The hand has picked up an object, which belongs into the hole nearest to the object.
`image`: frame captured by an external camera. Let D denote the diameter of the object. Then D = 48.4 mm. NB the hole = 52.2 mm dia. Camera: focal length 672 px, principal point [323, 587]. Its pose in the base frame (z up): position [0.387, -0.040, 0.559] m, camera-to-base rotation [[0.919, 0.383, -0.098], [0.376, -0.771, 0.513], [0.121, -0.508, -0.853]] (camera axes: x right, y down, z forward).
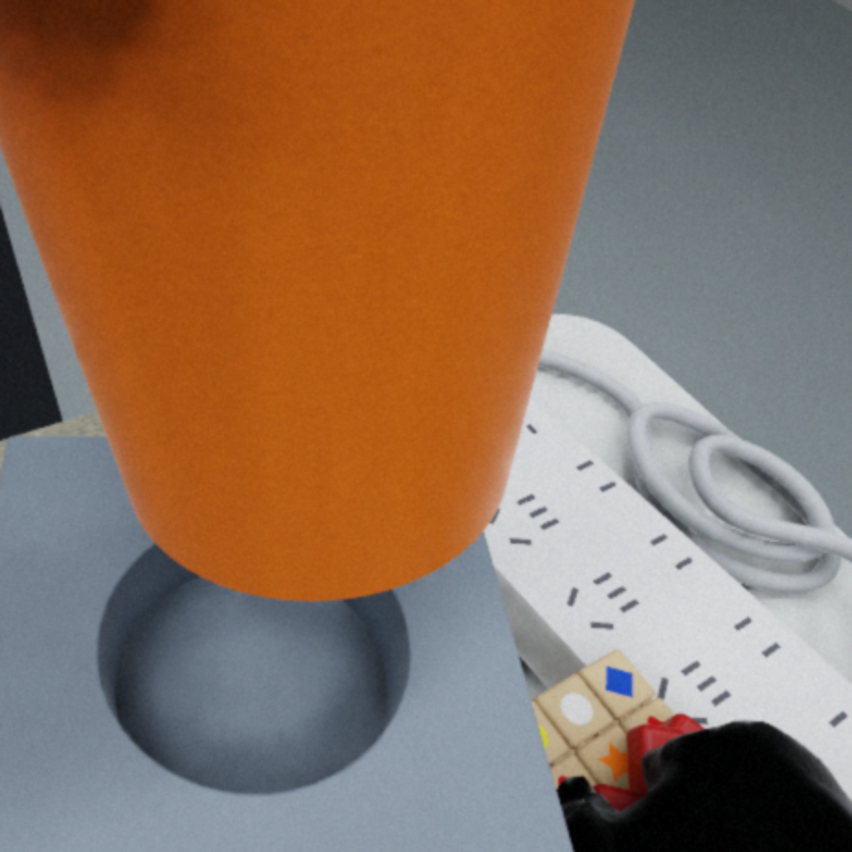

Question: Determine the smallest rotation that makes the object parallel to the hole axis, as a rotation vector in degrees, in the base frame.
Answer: [2, 10, 0]
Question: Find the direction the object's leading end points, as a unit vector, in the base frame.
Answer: [0.18, -0.04, -0.98]
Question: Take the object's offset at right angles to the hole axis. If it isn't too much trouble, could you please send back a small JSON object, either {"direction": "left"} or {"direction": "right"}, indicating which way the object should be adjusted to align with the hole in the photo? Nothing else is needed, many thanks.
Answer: {"direction": "left"}
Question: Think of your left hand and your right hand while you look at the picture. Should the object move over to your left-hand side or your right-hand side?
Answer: It should move over to the left-hand side.
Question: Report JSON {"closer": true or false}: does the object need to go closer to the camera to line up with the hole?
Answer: {"closer": true}
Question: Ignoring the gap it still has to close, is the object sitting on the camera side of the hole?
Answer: No
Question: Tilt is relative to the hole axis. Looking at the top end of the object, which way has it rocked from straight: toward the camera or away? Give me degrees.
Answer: Away from the camera, 5°
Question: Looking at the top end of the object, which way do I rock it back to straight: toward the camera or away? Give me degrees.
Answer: Toward the camera, 5°
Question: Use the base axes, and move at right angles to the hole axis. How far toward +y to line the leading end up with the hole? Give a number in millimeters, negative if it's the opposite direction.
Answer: -10
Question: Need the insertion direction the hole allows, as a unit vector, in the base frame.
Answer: [0.00, 0.00, -1.00]
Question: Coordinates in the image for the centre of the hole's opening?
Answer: [258, 636]
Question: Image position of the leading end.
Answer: [317, 452]
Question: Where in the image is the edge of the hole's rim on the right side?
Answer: [410, 655]
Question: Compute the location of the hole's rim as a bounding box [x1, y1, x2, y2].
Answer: [98, 512, 409, 793]
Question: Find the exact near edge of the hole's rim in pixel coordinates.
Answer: [236, 793]
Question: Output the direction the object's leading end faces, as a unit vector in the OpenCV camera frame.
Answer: [0.03, 0.60, 0.80]
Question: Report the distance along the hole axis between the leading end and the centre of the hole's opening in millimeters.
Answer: 38 mm
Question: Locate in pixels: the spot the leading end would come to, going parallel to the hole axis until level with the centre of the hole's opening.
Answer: [292, 597]
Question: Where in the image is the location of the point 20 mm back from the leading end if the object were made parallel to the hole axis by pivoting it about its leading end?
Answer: [338, 321]
